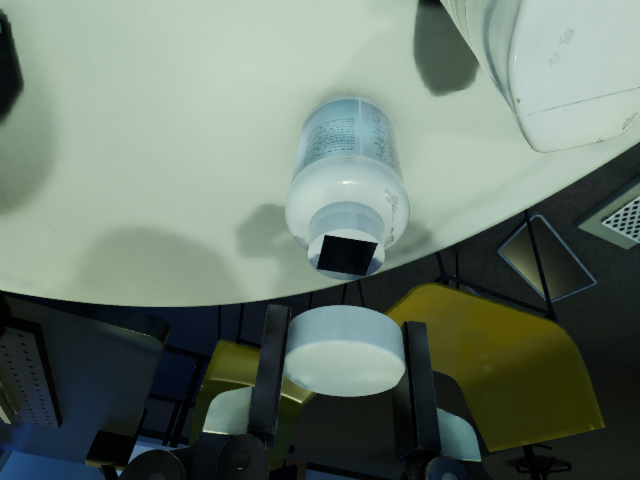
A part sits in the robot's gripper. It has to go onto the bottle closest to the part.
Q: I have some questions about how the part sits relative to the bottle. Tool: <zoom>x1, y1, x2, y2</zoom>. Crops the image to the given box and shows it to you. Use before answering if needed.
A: <zoom>240, 160, 470, 390</zoom>
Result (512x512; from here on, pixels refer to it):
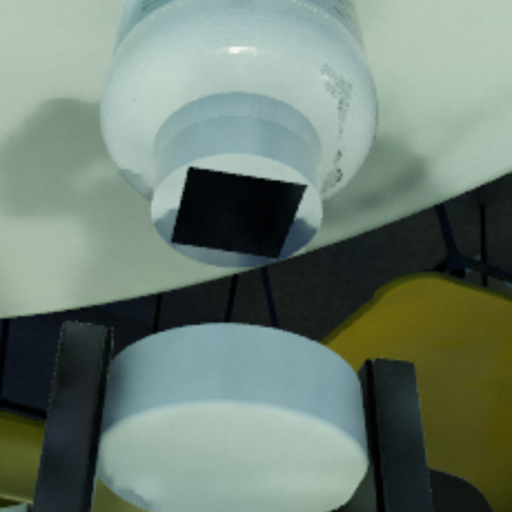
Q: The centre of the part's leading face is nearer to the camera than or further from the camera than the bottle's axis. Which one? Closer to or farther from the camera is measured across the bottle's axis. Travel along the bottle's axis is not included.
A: further
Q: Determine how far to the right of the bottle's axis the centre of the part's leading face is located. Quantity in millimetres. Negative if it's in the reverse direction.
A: -0.5
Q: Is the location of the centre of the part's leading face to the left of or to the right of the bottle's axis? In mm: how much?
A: 0.5 mm left
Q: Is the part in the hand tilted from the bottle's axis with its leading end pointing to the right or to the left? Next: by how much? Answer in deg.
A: 0°
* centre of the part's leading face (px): (230, 396)
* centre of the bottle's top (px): (235, 215)
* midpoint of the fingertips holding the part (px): (231, 364)
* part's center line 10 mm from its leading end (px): (229, 459)
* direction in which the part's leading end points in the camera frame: [0.06, -0.71, 0.70]
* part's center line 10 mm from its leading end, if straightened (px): (229, 459)
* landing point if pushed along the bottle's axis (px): (233, 222)
